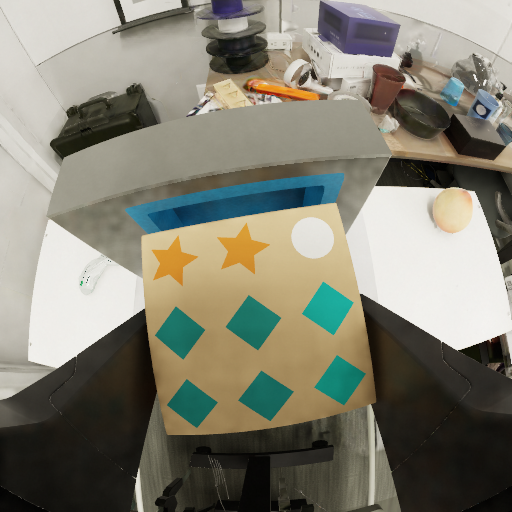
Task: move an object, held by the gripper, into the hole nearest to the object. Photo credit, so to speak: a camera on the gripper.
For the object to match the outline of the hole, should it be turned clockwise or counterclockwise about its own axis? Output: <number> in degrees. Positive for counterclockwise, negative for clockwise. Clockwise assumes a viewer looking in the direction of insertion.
1
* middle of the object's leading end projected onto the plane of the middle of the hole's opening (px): [242, 228]
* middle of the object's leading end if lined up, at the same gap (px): [245, 252]
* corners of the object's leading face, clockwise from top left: [139, 232], [337, 199], [306, 253], [191, 271]
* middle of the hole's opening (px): [243, 236]
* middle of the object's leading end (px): [244, 245]
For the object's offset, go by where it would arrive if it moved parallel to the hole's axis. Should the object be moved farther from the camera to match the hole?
Yes
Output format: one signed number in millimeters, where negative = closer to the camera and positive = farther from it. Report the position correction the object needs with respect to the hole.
7.3
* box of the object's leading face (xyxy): [139, 199, 337, 271]
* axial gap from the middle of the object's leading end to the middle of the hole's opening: 7.1 mm
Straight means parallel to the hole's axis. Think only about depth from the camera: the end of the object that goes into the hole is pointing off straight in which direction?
Toward the camera
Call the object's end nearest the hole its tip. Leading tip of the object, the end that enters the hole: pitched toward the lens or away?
Toward the lens
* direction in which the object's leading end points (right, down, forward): [-0.16, -0.95, 0.26]
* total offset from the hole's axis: 7.3 mm
